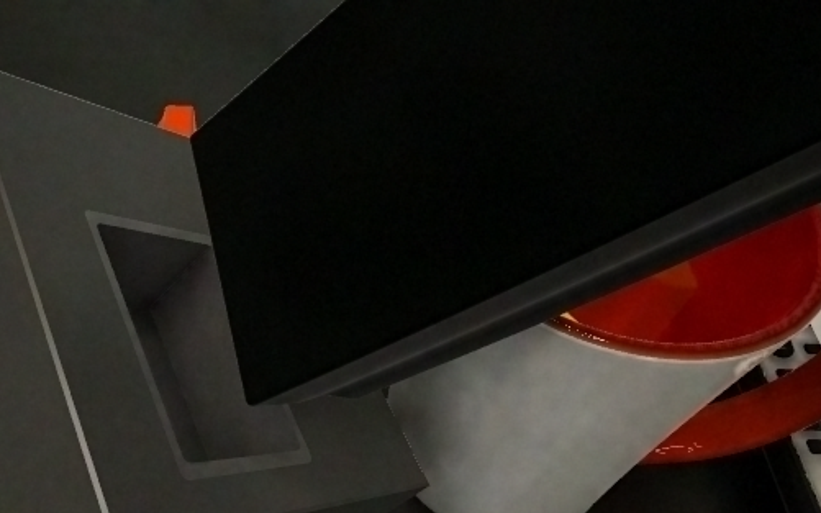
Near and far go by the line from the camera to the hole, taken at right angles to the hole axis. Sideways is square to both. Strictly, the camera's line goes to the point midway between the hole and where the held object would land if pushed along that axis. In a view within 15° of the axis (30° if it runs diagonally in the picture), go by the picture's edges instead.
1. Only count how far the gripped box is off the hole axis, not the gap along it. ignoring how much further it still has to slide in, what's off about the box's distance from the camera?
it's too far

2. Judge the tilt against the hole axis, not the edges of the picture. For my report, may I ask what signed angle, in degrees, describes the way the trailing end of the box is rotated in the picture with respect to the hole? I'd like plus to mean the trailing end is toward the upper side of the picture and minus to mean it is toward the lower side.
-9°

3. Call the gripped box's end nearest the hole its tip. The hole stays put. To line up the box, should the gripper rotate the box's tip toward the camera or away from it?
Rotate the tip 12° toward the camera.
